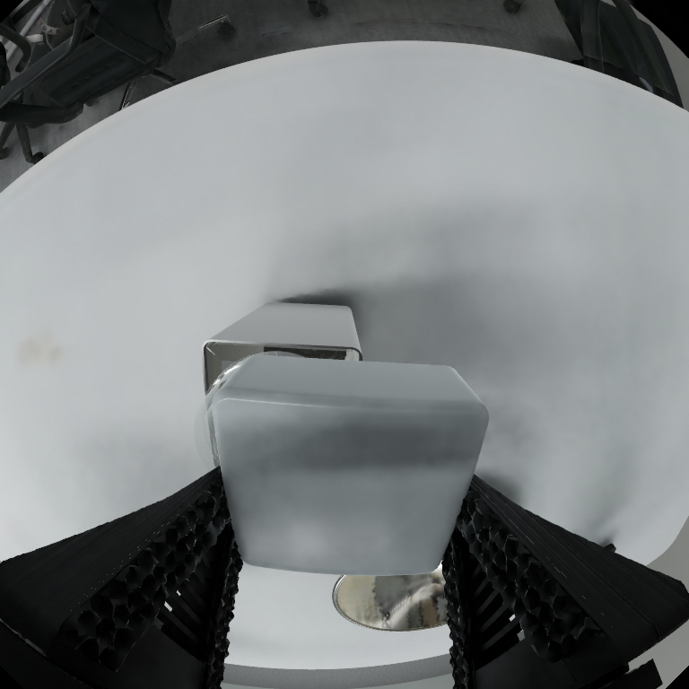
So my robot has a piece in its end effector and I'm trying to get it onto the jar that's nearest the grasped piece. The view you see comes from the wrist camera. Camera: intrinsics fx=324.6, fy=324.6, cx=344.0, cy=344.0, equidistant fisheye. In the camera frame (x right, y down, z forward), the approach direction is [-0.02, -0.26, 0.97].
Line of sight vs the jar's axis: 35°
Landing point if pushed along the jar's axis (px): [345, 444]
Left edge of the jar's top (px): [193, 431]
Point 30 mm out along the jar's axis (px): [247, 512]
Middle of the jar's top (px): [268, 448]
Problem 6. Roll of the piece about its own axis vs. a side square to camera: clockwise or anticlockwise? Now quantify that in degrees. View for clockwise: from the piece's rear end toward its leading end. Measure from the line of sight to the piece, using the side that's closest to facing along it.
3° clockwise
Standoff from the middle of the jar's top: 5 mm
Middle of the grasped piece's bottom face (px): [345, 453]
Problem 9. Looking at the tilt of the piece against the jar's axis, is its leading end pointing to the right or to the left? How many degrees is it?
1° right
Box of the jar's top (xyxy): [193, 374, 348, 505]
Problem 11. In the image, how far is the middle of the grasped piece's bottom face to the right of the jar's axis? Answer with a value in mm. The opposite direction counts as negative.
24
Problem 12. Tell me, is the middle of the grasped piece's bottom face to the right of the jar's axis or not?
Yes
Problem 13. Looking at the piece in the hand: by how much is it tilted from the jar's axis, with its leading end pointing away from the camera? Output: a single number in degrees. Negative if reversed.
-1
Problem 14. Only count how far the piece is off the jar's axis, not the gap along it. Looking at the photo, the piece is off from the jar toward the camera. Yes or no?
Yes
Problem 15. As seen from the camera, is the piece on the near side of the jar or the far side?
near
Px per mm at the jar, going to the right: 3.1
